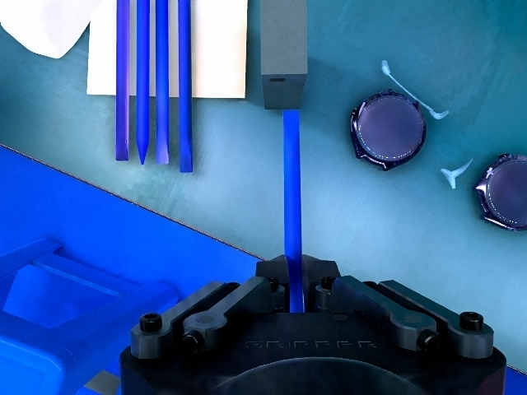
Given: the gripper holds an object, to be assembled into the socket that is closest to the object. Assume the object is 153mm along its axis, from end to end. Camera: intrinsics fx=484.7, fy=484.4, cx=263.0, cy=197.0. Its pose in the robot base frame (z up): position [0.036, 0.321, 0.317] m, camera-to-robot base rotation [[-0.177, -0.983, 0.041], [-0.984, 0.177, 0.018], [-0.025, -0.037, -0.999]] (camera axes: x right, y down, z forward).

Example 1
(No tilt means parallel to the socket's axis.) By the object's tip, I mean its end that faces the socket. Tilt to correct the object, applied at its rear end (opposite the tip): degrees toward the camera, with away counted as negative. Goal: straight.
-13°
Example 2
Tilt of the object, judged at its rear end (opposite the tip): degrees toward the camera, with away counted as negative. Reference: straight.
13°
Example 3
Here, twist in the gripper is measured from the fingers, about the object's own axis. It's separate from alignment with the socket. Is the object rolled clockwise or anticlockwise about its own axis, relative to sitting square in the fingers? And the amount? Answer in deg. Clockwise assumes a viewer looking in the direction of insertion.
Hard to tell from this view: probably between 22° clockwise and 7° anticlockwise. I'd look again from closer, or from another side.
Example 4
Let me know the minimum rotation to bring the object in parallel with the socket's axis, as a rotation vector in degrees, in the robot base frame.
[-2, -13, 0]
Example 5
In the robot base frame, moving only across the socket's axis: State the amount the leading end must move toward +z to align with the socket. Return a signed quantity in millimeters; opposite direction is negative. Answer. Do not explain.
0
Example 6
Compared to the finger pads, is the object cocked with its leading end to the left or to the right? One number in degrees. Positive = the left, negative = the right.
0
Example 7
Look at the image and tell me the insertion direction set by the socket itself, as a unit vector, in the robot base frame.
[0.99, -0.17, 0.00]
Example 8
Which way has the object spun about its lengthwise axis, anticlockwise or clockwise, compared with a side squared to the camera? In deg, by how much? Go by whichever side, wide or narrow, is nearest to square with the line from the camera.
Hard to tell from this view: probably between 14° clockwise and 16° anticlockwise. I'd look again from closer, or from another side.
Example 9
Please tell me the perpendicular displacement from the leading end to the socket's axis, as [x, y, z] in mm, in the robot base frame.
[1.2, 7.0, 0.4]
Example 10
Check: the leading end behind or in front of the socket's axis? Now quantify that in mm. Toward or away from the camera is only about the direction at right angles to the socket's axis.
1 mm behind
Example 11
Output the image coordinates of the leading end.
[291, 110]
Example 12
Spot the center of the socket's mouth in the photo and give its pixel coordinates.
[277, 80]
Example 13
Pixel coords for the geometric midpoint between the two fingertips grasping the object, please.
[292, 259]
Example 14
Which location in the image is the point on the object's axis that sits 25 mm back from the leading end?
[291, 156]
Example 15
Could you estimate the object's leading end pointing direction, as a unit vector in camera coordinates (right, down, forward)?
[0.00, -0.96, 0.27]
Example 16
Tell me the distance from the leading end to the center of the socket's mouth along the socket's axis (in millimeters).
16
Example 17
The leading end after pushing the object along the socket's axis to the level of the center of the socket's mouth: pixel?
[290, 80]
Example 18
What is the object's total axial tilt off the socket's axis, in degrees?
13
